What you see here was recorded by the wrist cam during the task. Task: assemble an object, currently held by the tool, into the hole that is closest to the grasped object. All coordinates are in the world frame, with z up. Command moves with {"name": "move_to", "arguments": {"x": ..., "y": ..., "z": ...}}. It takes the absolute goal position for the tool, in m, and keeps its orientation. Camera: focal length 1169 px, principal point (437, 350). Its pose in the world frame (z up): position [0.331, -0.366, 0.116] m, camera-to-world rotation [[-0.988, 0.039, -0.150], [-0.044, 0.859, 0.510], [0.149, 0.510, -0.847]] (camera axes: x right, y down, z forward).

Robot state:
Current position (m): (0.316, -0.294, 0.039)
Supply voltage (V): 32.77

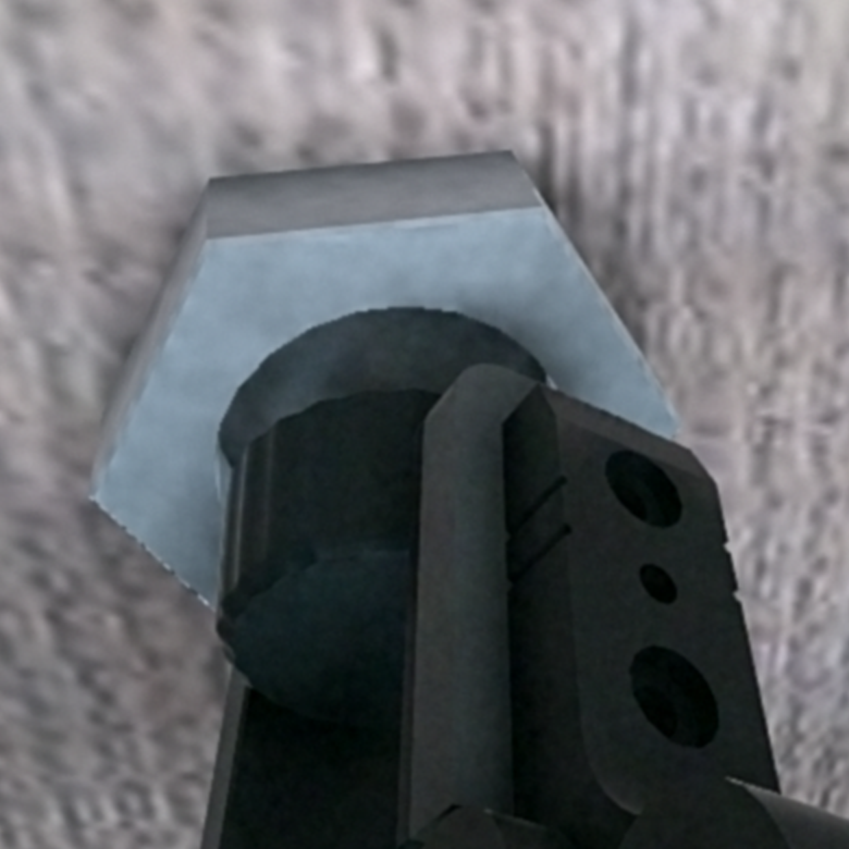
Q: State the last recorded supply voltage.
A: 32.77 V
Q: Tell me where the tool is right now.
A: (0.316, -0.294, 0.039)
